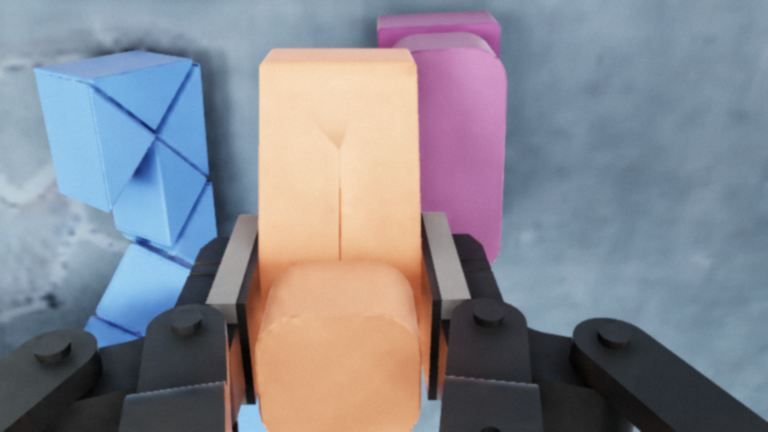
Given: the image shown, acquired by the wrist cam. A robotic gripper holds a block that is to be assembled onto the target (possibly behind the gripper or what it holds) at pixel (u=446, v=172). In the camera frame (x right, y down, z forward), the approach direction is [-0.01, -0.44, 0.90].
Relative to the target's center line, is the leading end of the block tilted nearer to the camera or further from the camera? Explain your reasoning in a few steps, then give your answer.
If it were straight, the block would be seen about 24° from end-on
It's seen about 20° from end-on
Its tail end leans 24 - 20 = 4° nearer to the camera, so its leading end points further from the camera
Final answer: Further
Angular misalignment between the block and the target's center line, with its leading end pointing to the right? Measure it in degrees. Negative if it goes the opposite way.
-2
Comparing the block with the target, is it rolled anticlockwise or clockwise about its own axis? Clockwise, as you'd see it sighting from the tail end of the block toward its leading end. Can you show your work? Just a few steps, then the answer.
Across its leading end, its midline runs from [278, 184] to [408, 183]
Matched to the target, that would run from [278, 187] to [408, 180]
So it's rolled about 2° clockwise
Final answer: Clockwise
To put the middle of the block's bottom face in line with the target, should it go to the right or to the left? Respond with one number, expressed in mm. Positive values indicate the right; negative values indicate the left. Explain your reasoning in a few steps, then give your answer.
Leading end at [343, 183], target at [446, 172]
Gap along the axis ≈ 5.1 mm
Pushed straight on, it lands at [344, 175]
Its miss has a component of 102.5 px to the left
Scale that way ≈ 4.05 px/mm
Offset = 102.5 / 4.05 = 25.3 mm
Final answer: 25.3
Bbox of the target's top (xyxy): [383, 45, 511, 279]
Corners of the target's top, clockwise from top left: [383, 51], [511, 45], [500, 275], [392, 279]
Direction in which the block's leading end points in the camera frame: [-0.04, -0.38, 0.92]
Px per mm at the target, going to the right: 4.1
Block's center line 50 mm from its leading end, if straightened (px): [331, 299]
